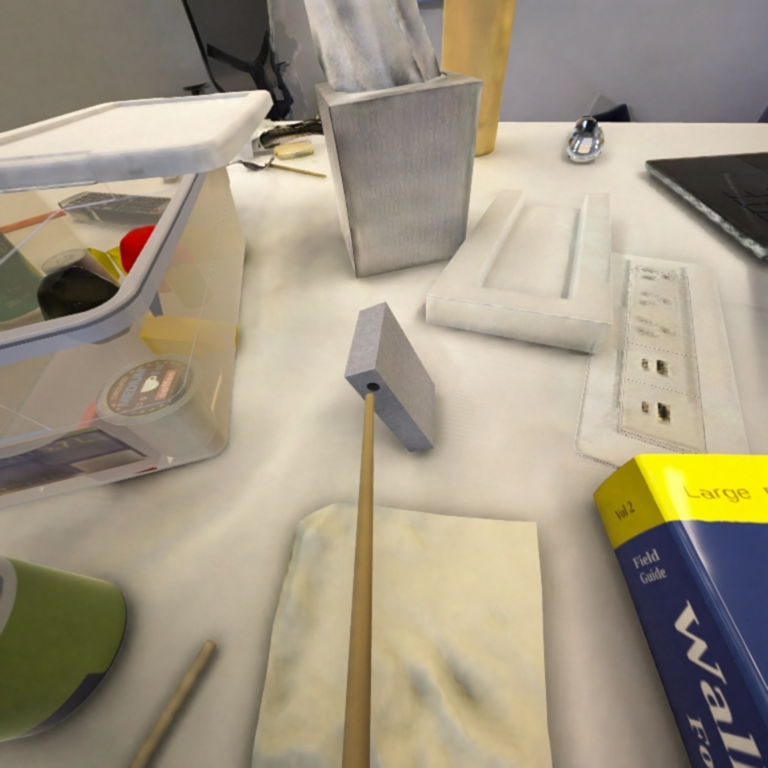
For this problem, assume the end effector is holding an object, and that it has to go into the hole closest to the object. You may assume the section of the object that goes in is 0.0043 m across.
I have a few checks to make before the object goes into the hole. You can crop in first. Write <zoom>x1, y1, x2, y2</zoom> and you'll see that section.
<zoom>330, 350, 430, 450</zoom>
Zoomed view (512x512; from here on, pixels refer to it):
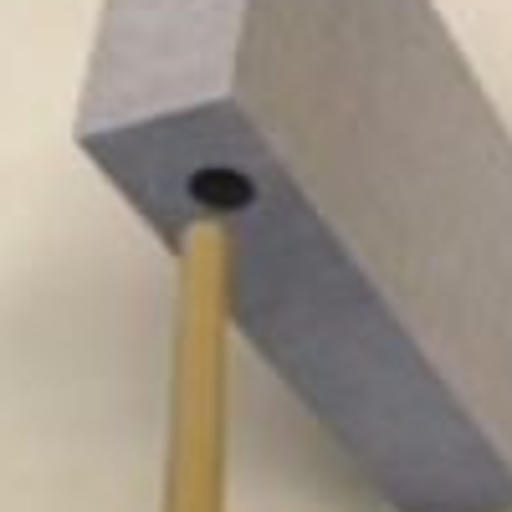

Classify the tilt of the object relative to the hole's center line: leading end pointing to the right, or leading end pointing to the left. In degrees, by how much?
left, 5°

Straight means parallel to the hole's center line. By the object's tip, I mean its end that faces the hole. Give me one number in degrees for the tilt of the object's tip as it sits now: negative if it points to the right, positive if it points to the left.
+5°

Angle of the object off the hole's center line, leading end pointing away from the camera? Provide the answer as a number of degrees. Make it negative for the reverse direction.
10

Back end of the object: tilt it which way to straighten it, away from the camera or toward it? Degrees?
Away from the camera, 10°

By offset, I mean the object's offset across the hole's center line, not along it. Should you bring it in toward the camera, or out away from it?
Out away from it

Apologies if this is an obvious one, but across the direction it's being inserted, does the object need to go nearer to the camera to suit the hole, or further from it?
further
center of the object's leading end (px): (203, 235)
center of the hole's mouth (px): (221, 189)
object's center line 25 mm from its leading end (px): (194, 476)
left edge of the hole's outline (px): (187, 183)
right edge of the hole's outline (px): (255, 194)
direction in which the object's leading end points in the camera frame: [-0.01, -0.66, 0.75]
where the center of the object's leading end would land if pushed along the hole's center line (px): (215, 164)
